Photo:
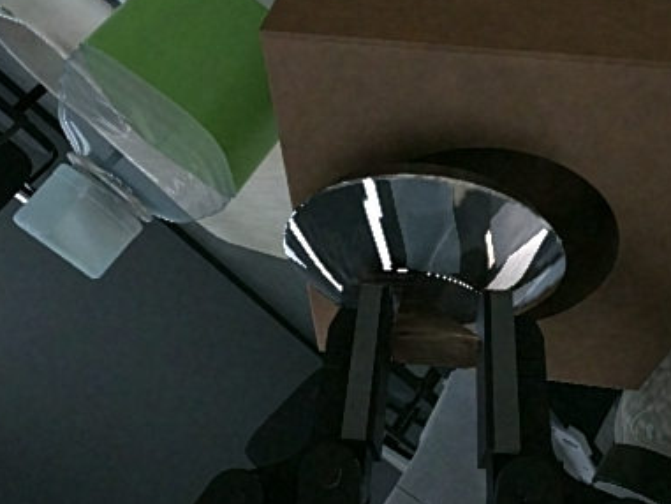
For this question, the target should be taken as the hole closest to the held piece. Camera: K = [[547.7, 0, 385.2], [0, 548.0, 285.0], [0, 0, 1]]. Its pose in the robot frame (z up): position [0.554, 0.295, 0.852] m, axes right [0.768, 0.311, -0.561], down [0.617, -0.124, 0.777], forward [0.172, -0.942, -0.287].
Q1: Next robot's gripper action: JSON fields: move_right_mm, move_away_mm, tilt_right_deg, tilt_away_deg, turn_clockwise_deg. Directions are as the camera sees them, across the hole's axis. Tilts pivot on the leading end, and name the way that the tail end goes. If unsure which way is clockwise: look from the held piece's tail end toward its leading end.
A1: {"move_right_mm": 16.3, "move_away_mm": 9.1, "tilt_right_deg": 0, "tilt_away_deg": -9, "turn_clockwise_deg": 0}

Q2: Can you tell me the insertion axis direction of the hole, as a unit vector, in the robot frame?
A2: [-0.28, -0.42, -0.86]

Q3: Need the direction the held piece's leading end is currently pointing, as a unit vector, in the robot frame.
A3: [-0.36, -0.29, -0.89]

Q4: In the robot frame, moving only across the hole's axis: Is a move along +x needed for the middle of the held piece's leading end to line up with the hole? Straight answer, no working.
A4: Yes
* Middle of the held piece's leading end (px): [423, 244]
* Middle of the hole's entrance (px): [477, 254]
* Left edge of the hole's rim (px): [347, 242]
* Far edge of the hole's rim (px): [465, 326]
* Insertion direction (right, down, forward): [0.14, -0.79, 0.60]
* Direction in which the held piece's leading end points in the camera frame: [0.13, -0.87, 0.47]
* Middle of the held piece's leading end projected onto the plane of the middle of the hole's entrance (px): [425, 229]
